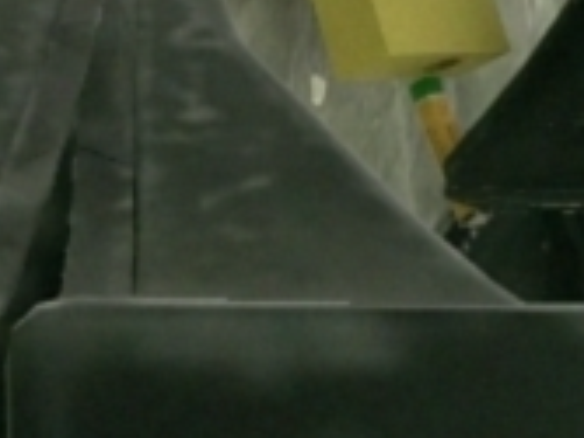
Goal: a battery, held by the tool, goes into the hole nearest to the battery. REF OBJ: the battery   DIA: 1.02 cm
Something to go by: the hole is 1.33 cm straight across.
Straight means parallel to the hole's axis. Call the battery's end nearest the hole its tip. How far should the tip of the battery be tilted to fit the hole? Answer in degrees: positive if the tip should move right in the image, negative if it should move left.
+4°
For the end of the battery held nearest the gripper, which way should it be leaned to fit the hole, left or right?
left
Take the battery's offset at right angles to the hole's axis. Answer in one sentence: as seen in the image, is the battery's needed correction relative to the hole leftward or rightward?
Its needed correction is rightward.
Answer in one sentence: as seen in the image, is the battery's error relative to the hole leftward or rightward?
Its error is leftward.
